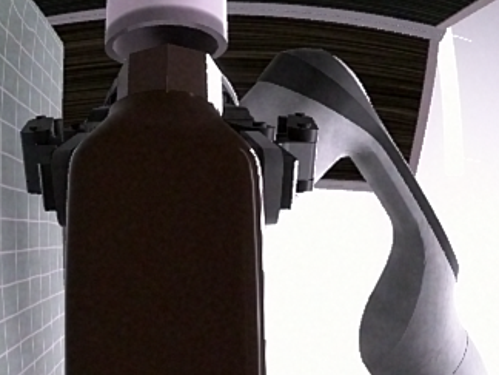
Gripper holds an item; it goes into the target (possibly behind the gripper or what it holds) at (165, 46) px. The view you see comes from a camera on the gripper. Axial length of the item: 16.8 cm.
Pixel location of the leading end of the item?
(169, 72)

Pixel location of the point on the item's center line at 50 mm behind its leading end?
(169, 230)

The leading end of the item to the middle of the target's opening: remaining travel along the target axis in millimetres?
8.8 mm

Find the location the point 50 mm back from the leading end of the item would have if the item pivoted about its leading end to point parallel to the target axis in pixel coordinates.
(171, 234)

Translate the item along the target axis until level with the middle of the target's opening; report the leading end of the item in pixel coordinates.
(168, 47)

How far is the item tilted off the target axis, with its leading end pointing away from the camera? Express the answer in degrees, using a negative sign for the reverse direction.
+13

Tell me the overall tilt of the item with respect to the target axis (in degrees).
13°
